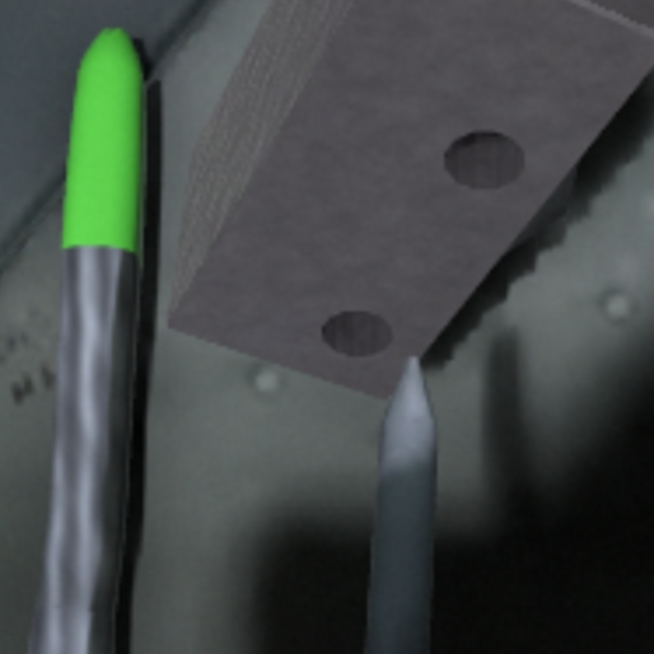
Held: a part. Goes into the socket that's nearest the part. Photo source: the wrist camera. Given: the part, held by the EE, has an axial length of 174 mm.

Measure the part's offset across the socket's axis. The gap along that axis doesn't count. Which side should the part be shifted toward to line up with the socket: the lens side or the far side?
the far side
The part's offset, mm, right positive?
-6.2 mm
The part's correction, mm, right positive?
6.2 mm
